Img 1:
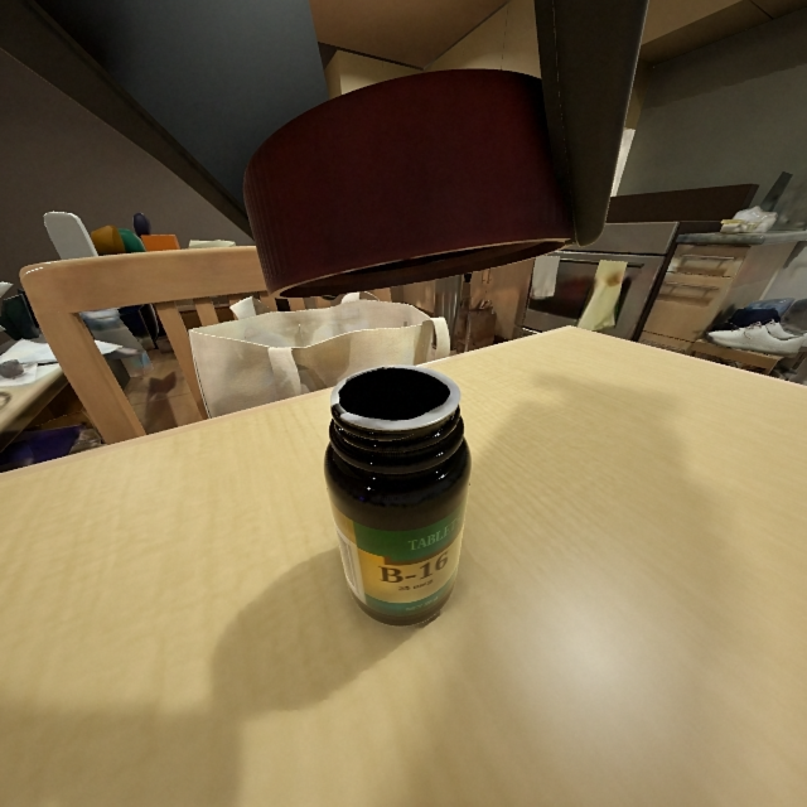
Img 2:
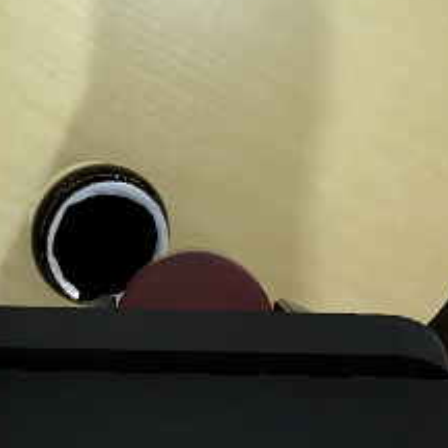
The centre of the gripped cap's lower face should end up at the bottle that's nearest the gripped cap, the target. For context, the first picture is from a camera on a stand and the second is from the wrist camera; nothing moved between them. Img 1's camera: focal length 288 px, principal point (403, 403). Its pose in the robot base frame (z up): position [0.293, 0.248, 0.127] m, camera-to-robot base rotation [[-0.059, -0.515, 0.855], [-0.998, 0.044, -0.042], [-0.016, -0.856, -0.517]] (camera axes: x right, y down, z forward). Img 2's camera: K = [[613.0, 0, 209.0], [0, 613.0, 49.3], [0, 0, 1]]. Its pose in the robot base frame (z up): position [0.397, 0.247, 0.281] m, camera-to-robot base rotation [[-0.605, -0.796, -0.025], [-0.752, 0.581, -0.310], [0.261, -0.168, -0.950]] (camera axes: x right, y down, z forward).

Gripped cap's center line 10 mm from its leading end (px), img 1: (405, 196)
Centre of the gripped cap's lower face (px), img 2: (194, 331)

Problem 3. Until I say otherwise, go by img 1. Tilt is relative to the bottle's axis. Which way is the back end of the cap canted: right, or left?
It's canted left.

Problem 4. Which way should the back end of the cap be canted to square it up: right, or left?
It should be canted right.
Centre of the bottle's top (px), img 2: (109, 242)
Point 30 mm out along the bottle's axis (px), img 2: (122, 258)

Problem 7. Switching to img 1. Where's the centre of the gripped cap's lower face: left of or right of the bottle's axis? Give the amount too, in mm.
Right, 4.3 mm

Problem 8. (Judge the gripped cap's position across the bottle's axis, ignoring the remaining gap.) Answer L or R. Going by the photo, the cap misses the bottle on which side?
R
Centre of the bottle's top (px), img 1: (395, 390)
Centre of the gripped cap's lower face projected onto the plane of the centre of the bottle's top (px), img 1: (414, 448)
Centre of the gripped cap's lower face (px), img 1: (415, 275)

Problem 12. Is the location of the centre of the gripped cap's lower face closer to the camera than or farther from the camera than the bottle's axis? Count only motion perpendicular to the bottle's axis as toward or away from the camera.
Closer

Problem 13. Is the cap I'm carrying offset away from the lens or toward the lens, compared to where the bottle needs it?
It's offset toward the lens.
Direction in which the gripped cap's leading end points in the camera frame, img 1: [0.16, 0.93, 0.33]
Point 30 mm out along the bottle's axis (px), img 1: (391, 273)
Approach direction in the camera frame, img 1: [0.02, 0.86, 0.52]

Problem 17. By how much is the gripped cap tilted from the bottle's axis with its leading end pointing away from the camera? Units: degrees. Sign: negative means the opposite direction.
-12

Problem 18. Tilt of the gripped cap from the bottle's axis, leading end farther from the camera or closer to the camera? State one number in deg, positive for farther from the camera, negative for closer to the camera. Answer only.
-12
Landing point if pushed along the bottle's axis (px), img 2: (168, 302)

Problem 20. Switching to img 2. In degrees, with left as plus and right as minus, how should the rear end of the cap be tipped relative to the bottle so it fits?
-13°

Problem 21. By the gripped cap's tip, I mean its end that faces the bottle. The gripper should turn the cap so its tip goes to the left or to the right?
So the tip goes to the left.

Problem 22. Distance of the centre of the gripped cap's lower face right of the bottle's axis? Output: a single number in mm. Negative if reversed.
18.4
